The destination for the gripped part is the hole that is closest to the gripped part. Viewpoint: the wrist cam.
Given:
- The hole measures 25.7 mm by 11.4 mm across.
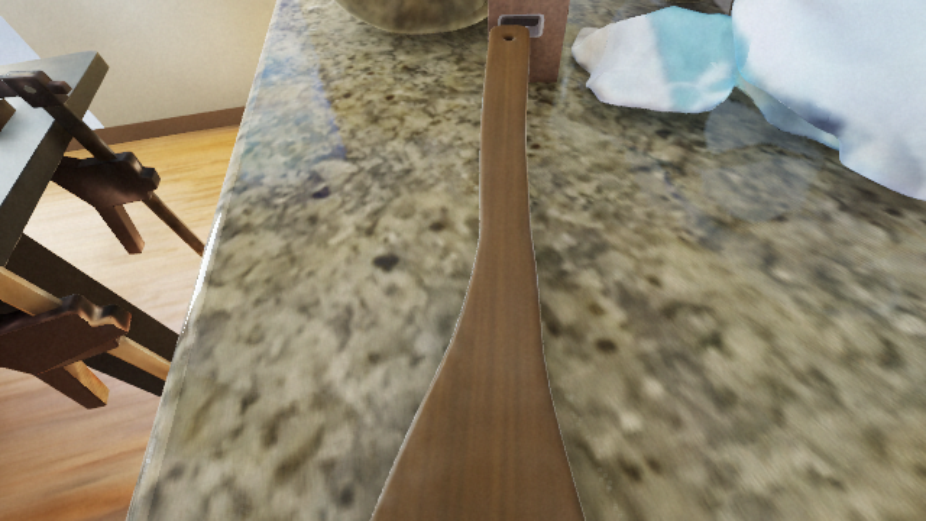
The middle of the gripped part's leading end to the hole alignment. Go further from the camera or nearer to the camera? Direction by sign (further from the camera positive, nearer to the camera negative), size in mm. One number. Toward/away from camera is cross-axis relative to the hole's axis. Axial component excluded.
-1

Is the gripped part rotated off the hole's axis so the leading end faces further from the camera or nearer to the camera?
nearer

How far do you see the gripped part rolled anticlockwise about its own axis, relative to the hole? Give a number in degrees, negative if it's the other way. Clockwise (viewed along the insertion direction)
-1

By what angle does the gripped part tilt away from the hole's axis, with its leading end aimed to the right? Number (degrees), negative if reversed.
1
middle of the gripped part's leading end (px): (509,32)
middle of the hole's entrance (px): (520,26)
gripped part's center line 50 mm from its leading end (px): (507,73)
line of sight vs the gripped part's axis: 22°
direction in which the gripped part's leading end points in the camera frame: [0.09, -0.83, 0.55]

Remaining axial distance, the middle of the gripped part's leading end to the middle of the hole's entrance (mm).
Can't tell exactly from this far: probably 0 to 23 mm. A closer look would help.
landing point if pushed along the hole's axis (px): (509,29)
